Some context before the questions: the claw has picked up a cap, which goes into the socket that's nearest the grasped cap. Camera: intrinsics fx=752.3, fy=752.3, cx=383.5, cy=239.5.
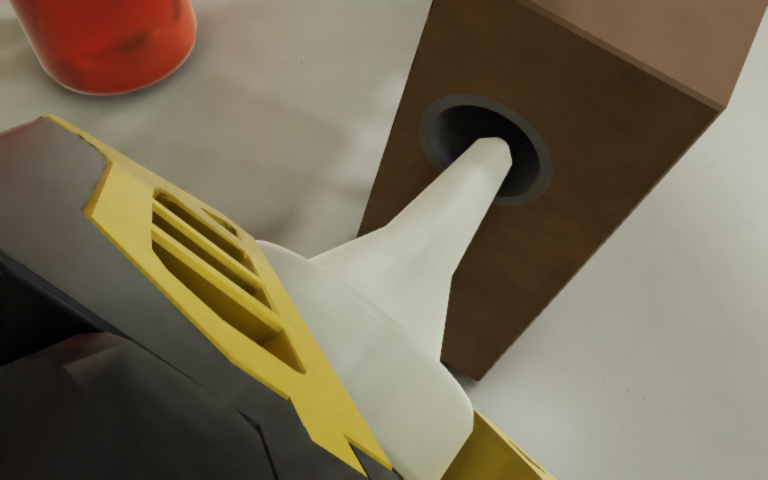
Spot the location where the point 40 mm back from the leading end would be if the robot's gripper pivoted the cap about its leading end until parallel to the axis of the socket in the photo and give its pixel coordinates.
[372, 349]

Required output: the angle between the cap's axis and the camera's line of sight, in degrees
60 deg

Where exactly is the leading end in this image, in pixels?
[500, 144]

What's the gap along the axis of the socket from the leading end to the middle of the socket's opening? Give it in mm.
0.7 mm

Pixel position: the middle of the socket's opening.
[483, 153]

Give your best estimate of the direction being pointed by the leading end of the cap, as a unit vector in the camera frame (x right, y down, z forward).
[0.59, -0.74, 0.32]

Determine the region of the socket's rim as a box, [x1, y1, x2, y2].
[430, 104, 539, 197]

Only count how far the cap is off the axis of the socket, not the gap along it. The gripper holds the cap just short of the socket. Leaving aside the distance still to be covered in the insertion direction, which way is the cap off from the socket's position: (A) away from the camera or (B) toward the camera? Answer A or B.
B

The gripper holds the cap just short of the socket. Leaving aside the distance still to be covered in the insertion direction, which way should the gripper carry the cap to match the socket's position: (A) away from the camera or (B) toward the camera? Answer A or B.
A

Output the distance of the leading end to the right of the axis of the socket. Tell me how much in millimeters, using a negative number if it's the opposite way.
1.5

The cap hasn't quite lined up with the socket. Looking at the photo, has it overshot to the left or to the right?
It has overshot to the right.

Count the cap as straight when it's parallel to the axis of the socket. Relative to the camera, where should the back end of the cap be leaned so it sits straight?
Toward the camera

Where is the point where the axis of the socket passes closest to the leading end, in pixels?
[481, 155]
